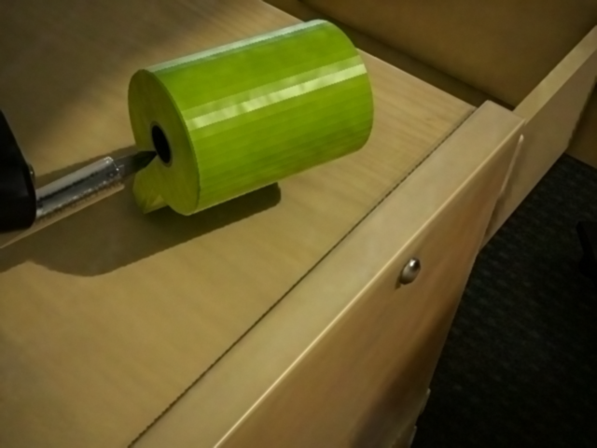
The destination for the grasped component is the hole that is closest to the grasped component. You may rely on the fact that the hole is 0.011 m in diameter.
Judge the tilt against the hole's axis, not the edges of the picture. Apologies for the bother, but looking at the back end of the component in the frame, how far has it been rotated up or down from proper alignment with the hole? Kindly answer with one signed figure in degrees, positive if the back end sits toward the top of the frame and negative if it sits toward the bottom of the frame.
-6.9°
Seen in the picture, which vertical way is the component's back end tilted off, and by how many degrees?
Down, 6.9°
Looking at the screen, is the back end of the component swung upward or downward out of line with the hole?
downward
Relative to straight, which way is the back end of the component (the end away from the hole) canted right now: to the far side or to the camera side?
Far side
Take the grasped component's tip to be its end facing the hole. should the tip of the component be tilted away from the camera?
yes
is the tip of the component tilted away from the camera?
no
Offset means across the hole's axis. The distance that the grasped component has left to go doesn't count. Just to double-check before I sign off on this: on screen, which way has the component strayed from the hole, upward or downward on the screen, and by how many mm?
Downward, 1.8 mm
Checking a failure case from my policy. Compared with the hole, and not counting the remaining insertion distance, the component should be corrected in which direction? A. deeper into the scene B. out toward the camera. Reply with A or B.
B
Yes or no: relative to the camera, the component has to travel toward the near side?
Yes
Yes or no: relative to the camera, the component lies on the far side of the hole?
Yes
